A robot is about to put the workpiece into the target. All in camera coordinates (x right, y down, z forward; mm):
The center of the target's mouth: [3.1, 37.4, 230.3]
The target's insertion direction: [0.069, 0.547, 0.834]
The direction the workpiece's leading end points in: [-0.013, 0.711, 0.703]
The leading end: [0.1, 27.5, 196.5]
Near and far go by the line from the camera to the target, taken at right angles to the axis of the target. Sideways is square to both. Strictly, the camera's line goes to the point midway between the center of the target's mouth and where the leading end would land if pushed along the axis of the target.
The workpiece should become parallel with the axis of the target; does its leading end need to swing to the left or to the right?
Right
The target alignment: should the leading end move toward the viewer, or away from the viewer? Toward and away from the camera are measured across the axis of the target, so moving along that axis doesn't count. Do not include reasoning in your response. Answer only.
Away
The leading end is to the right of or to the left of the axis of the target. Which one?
Left
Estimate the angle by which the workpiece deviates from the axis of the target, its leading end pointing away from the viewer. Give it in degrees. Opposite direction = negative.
-11
